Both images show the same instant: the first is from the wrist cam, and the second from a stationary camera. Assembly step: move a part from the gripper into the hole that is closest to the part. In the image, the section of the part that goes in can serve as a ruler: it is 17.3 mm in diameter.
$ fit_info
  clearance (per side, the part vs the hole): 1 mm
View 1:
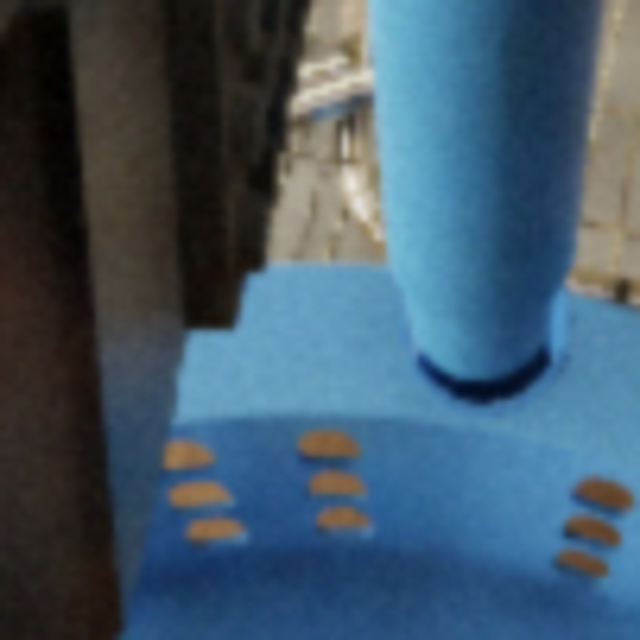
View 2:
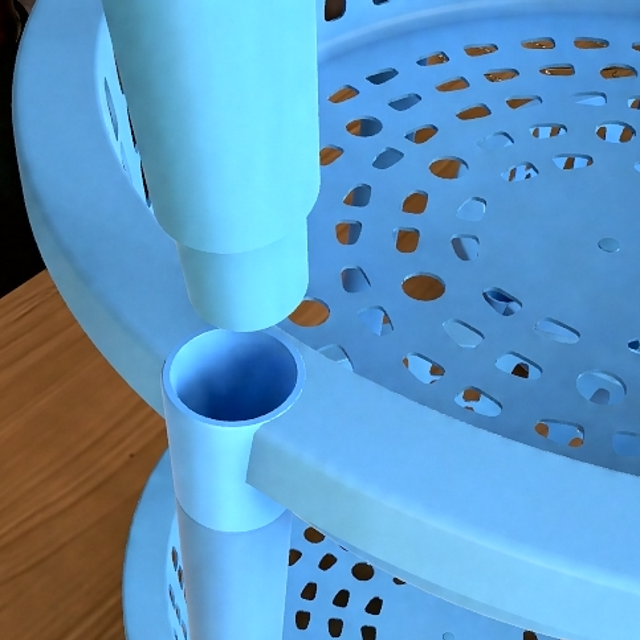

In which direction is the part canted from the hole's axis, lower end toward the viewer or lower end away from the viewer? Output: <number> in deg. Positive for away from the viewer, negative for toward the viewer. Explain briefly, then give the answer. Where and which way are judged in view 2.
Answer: If it were straight, the part would be seen about 48° from end-on
It's seen about 41° from end-on
Its top leans 48 - 41 = 7° toward the viewer, so its lower end points away from the viewer
Final answer: +7
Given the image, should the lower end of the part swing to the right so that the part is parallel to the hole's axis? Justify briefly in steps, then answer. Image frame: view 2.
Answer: Lower end at (247, 285)
30 mm back along its center line: (224, 114)
If it were straight, that would be at (249, 90)
The difference has a component of 25.0 px to the left
At about 8.66 px/mm, that's 25.0 / 8.66 = 2.9 mm
Its top leans asin(2.9 / 30) = 6° that way, so its lower end points to the right
Final answer: No
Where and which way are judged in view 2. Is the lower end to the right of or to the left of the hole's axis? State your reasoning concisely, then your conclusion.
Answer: Lower end at (247, 285), hole at (233, 372)
Gap along the axis ≈ 16.2 mm
Pushed straight in, it lands at (247, 364)
Its miss has a component of 13.9 px to the right
Scale that way ≈ 6.39 px/mm
Offset = 13.9 / 6.39 = 2.2 mm
Final answer: Right
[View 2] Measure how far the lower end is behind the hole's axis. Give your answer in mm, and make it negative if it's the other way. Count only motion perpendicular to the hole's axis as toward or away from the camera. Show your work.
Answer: View 2: lower end at (247, 285), hole at (233, 372)
View 1: lower end at (480, 308), hole at (486, 321)
Let g be the gap along the axis, d the offset away from view 2's camera, and s the offset to the right in view 2
s ≈ 2.2 mm
In view 2 it looks 12.3 mm out along the axis: 0.68 g + 0.73 d - 0.01 s = 12.3
In view 1 it looks 1.4 mm out along the axis: 0.25 g - 0.78 d - 0.57 s = 1.4
Solving: g = 16.2 mm, d = 1.8 mm
Final answer: +1.8
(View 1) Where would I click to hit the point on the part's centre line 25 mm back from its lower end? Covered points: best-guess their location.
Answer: (482, 205)
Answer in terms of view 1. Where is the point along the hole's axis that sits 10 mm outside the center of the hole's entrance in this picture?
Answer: (486, 299)
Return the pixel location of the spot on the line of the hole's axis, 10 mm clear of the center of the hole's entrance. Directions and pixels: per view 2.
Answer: (232, 326)
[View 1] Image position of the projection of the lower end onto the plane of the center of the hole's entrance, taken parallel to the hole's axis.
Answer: (480, 343)
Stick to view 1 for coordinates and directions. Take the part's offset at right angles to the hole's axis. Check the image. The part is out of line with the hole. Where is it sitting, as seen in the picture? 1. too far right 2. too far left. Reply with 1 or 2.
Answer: 2
